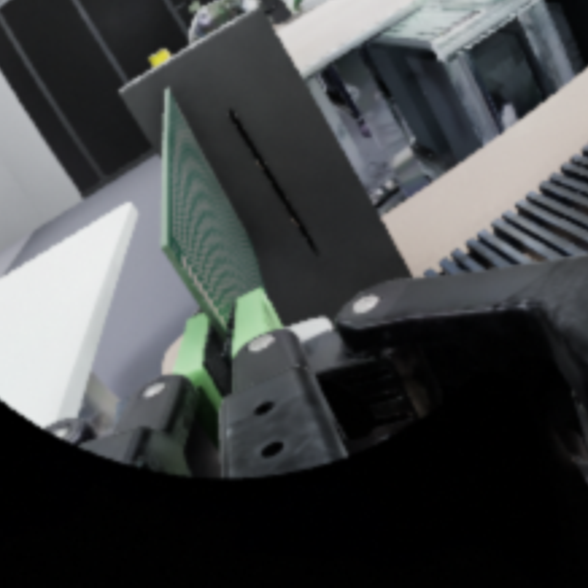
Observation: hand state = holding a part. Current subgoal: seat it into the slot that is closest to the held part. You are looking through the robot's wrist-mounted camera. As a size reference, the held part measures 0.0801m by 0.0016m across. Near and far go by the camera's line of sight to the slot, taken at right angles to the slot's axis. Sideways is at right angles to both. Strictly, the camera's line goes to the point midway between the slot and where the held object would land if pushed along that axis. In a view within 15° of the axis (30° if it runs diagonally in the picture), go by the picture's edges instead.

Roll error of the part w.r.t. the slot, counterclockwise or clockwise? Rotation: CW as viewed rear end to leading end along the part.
clockwise
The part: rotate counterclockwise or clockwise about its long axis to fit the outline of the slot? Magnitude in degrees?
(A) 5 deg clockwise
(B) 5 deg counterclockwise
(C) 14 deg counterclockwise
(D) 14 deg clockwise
B
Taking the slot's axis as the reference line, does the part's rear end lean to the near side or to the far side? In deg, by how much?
far side, 8 deg
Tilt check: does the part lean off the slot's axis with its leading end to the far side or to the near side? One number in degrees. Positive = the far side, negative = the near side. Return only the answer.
-8
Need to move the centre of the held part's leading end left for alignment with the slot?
no
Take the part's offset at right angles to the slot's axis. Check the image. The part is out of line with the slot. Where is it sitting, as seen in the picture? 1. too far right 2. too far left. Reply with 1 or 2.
2
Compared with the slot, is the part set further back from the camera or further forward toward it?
Further forward
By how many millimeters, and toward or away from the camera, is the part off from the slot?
20 mm toward the camera.
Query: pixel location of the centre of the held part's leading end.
(210,171)
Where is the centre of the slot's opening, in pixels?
(276,186)
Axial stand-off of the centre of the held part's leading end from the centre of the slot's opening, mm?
Unclear from this far: probably 1 to 26 mm. A closer look would settle it.
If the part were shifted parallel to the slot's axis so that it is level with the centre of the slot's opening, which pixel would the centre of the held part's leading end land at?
(209,167)
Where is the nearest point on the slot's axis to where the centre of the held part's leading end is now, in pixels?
(278,190)
